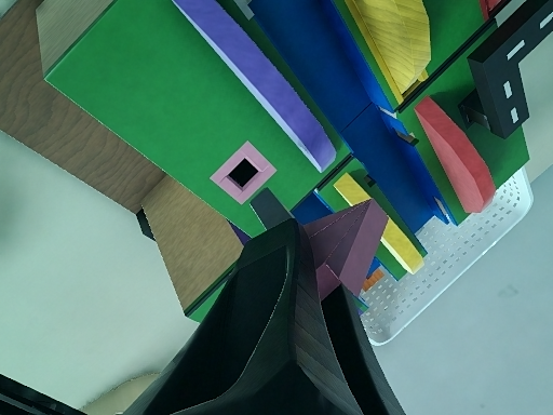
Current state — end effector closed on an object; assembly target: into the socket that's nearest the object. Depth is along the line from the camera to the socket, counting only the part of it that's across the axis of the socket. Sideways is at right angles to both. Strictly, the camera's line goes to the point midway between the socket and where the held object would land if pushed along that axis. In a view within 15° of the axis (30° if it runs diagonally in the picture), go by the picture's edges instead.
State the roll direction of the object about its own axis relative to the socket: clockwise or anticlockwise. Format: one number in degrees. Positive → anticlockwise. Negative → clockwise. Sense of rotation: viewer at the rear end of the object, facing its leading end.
-1
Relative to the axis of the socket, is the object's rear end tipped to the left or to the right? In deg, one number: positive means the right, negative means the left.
-1
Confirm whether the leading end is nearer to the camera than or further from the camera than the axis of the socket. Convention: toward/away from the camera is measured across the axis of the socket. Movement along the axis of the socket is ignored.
Nearer
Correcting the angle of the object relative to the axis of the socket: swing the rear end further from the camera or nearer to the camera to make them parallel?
Further
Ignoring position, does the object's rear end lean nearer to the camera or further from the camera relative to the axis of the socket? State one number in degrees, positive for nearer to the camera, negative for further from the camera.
14
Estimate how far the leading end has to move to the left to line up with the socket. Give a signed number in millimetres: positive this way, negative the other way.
-1
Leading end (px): (263, 199)
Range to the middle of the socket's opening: 19.9 cm
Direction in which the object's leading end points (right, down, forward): [-0.30, -0.38, 0.88]
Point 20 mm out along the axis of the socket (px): (262, 195)
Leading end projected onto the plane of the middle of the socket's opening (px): (240, 170)
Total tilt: 14°
